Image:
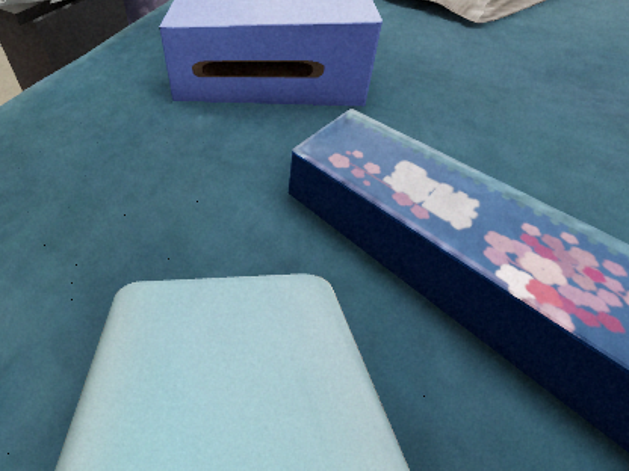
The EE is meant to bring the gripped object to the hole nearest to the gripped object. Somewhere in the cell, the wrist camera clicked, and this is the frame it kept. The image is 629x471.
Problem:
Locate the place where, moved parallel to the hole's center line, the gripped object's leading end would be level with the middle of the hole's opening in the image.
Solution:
(250, 50)
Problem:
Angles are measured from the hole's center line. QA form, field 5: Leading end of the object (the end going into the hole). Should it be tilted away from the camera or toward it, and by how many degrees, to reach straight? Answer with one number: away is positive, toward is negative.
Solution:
-24°
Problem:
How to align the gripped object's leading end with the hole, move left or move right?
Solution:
right
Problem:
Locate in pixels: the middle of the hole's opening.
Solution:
(255, 69)
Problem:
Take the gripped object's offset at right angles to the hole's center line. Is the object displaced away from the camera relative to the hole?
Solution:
No
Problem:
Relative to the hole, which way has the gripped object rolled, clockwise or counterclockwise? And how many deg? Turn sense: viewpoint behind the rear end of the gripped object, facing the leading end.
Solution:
counterclockwise, 2°
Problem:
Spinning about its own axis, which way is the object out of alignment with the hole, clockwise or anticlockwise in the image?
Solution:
It's out anticlockwise.
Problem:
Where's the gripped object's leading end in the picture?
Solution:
(219, 282)
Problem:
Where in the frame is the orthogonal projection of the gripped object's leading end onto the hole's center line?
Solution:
(231, 303)
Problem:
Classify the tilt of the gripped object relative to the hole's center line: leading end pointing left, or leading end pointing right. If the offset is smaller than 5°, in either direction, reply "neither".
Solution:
left
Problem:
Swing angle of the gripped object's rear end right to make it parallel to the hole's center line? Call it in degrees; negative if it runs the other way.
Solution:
-7
